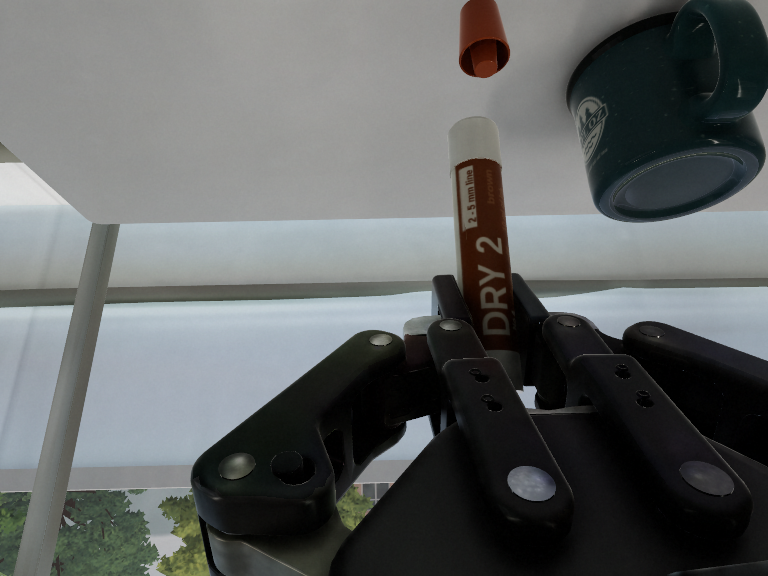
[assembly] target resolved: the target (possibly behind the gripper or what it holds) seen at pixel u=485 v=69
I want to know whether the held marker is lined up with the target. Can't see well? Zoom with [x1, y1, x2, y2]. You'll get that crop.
[370, 50, 590, 270]
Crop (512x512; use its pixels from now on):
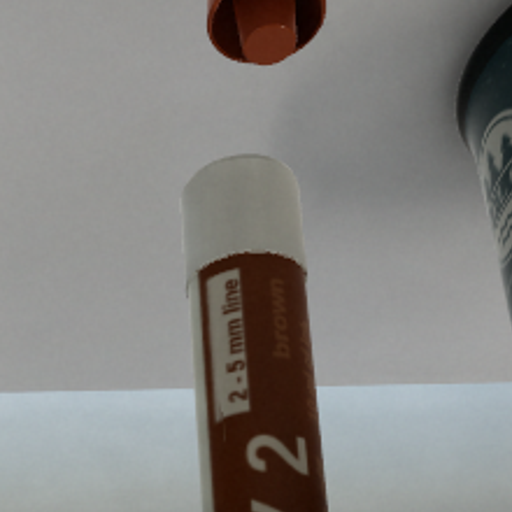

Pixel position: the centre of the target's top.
[269, 46]

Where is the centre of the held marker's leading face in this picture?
[238, 190]

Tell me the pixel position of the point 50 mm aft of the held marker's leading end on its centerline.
[265, 496]

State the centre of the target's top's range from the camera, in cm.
20.3 cm

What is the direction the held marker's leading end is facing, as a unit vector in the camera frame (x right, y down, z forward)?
[-0.01, -0.94, 0.34]

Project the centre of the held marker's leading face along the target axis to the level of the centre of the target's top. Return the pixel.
[223, 57]

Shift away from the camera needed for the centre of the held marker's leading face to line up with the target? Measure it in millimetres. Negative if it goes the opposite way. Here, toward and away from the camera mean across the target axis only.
-0.2
